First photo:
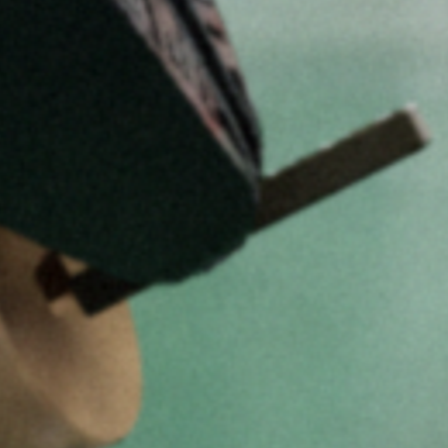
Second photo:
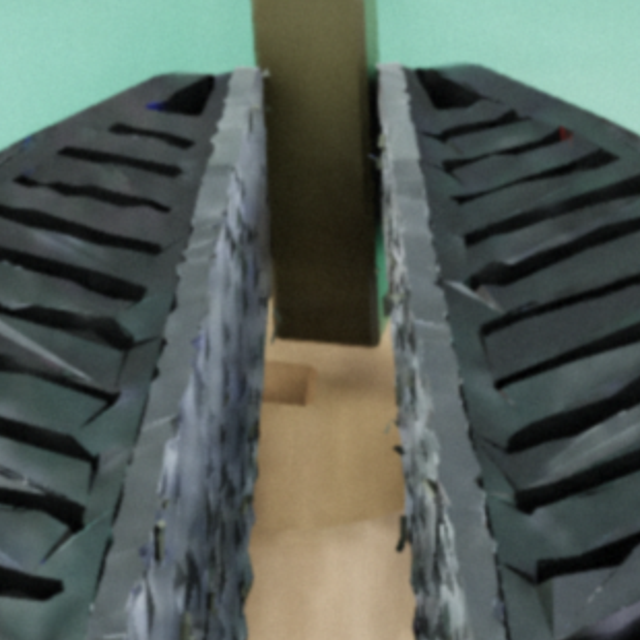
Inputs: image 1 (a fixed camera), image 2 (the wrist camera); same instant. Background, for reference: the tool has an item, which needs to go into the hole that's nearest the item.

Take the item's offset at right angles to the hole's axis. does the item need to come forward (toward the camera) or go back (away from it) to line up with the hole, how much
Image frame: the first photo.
back, 4 mm

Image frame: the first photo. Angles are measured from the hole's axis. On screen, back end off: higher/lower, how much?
Higher, 4°

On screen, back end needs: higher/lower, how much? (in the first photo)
Lower, 4°

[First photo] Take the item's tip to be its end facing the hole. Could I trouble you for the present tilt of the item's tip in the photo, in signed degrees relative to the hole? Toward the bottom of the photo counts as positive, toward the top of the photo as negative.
+4°

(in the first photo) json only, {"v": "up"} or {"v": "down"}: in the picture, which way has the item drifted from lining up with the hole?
{"v": "down"}

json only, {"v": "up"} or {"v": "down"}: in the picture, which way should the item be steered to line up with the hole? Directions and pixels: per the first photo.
{"v": "up"}

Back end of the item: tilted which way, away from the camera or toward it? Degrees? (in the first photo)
Away from the camera, 8°

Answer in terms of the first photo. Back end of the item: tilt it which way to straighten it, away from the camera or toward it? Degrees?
Toward the camera, 8°
